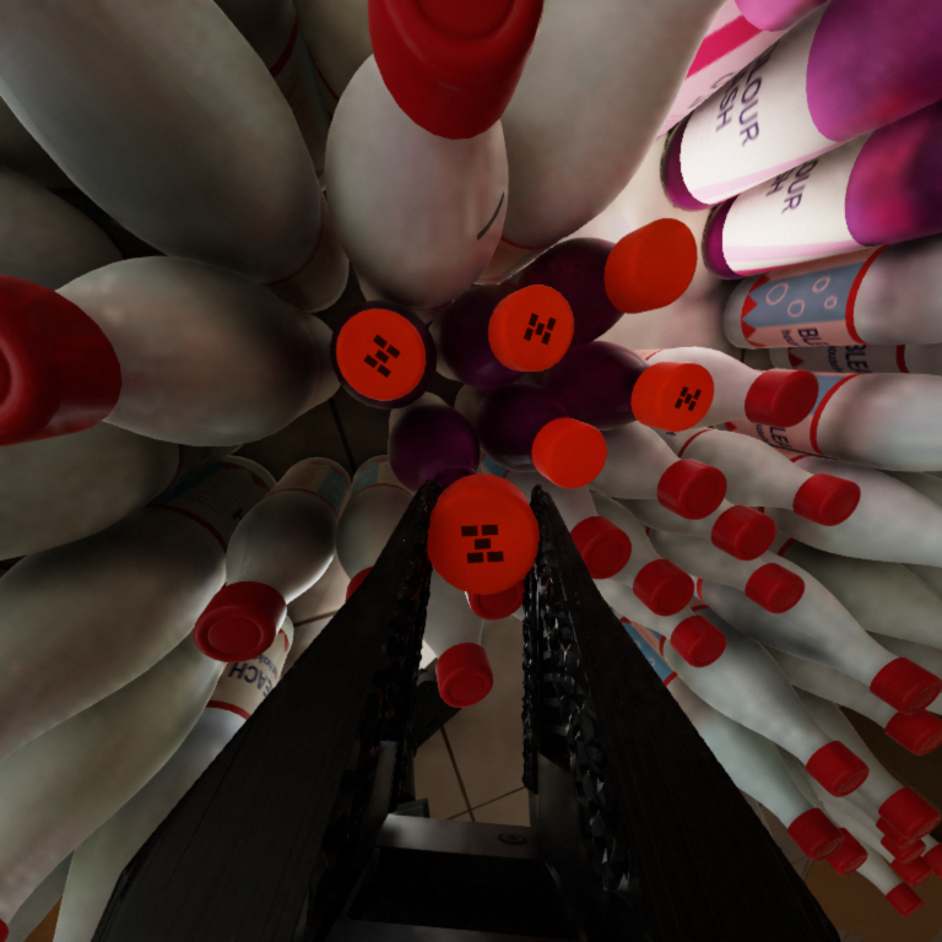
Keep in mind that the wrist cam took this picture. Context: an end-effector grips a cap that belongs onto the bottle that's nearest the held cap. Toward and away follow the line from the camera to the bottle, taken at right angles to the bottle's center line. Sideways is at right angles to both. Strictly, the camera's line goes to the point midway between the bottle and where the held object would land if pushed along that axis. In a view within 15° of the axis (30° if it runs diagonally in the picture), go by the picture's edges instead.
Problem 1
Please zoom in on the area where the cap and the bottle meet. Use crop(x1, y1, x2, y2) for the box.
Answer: crop(370, 400, 560, 590)
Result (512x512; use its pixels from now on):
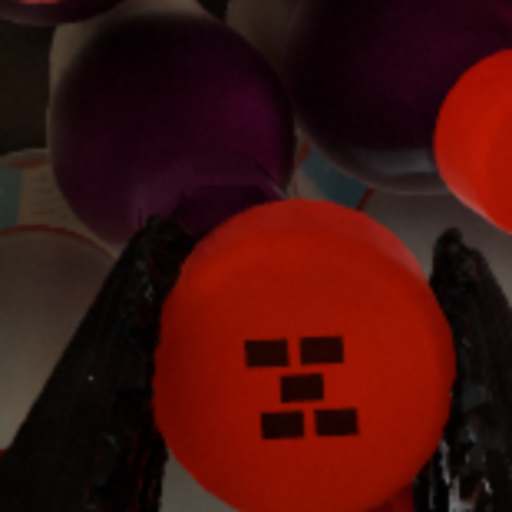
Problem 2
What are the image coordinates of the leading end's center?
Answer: (300,333)
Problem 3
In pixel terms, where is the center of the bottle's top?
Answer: (225,248)
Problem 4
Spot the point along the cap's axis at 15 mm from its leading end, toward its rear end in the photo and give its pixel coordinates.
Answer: (301,383)
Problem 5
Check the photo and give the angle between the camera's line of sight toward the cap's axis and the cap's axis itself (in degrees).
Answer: 18°
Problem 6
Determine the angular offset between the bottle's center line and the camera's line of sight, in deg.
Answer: 24°
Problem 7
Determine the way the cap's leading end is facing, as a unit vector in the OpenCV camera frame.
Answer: [0.02, -0.15, 0.99]
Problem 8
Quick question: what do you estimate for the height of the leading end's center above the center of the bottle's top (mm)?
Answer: 38.0 mm
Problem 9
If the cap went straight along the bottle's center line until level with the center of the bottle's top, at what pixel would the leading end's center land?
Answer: (235,216)
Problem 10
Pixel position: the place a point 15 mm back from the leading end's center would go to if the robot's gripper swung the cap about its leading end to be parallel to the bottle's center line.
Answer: (340,407)
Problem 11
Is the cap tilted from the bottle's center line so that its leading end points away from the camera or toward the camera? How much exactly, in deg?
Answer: away, 15°
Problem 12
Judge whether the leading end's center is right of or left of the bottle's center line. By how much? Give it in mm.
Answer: right, 3.6 mm
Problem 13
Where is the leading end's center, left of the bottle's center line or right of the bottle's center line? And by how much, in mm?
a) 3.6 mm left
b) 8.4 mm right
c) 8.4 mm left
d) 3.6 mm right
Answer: d
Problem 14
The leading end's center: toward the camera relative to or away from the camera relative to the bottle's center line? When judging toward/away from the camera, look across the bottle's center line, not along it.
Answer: toward
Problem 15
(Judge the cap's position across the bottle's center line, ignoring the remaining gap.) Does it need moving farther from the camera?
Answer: Yes.
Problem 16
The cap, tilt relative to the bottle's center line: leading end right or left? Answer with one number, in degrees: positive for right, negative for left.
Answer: 9
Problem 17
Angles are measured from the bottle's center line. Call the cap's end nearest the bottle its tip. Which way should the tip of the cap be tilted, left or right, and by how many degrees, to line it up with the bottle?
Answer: Left, 9 degrees
